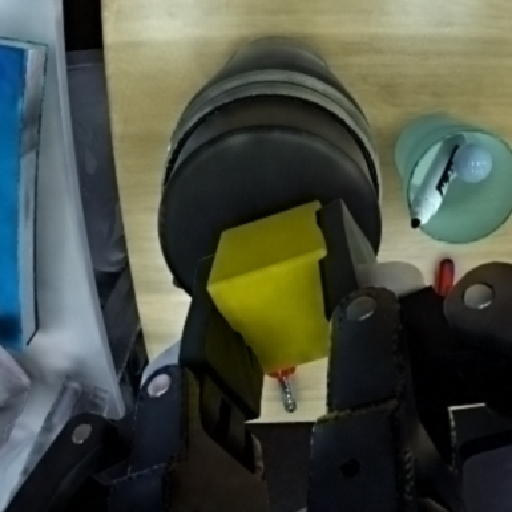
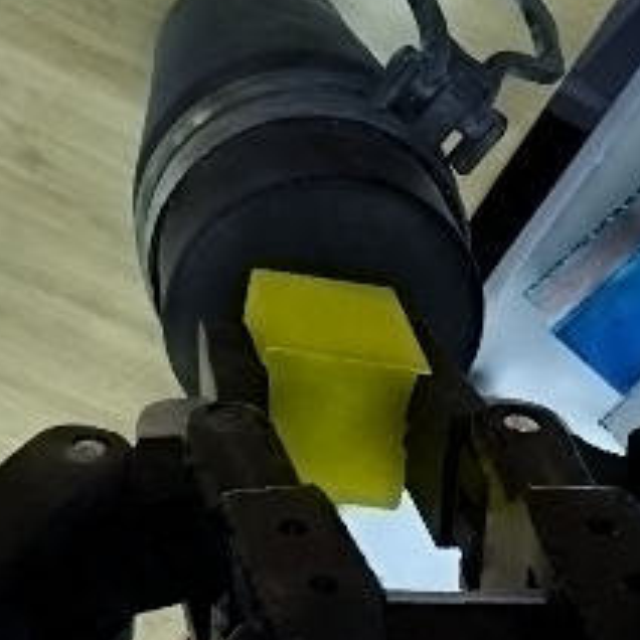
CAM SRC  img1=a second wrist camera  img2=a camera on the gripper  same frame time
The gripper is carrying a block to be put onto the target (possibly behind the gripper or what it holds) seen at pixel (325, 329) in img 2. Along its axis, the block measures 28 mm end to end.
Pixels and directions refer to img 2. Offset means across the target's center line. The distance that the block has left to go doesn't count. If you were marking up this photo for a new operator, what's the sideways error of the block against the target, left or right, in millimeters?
Left, 3.2 mm

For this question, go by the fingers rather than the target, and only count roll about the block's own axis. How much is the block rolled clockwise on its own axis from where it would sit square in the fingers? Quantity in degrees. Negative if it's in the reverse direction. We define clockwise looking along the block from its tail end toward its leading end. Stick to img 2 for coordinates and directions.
+6

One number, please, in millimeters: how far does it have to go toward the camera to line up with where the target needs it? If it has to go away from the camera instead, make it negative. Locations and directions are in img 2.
-4.3 mm
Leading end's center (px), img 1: [288, 258]
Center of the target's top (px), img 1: [268, 239]
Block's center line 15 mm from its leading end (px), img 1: [289, 288]
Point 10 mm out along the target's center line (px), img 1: [268, 256]
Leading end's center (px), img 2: [310, 340]
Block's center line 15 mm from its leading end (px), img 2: [321, 385]
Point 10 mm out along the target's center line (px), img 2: [332, 356]
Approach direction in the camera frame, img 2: [0.01, -0.33, 0.94]
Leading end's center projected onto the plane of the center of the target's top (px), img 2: [303, 315]
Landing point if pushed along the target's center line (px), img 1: [288, 241]
